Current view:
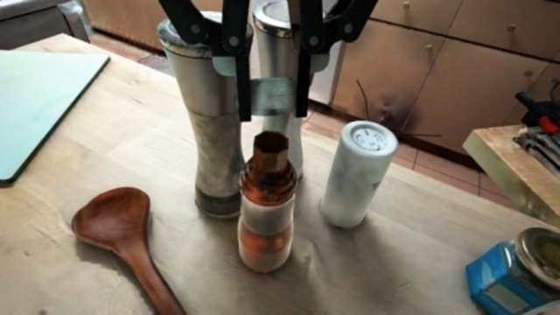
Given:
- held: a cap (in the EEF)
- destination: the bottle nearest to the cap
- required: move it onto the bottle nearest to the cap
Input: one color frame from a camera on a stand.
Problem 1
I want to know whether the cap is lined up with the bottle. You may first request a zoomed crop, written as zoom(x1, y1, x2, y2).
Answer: zoom(190, 60, 330, 200)
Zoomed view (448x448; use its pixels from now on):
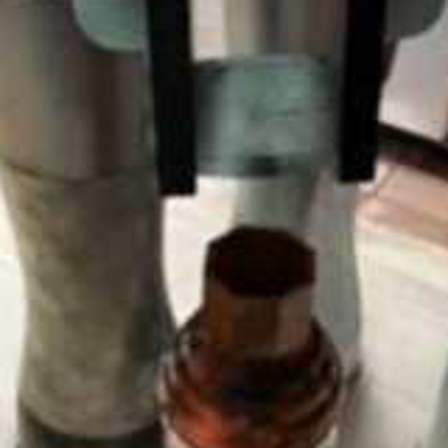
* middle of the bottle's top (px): [260, 261]
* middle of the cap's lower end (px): [262, 167]
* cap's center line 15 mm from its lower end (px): [259, 87]
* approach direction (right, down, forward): [-0.07, 0.70, 0.71]
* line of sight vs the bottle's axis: 48.0°
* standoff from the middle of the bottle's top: 20.6 mm
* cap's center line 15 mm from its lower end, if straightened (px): [266, 99]
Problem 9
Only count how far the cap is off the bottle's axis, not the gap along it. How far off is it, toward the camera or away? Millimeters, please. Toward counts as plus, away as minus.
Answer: -4.3 mm
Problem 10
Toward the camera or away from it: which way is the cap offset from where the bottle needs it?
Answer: Away
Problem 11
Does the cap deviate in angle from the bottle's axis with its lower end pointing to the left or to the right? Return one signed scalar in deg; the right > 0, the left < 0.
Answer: 5.7
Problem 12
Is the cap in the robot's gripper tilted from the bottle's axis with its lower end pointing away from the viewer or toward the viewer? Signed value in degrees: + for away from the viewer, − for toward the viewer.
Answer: -27.8
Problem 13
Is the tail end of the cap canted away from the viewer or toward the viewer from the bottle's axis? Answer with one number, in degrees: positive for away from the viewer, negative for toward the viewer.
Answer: 27.8
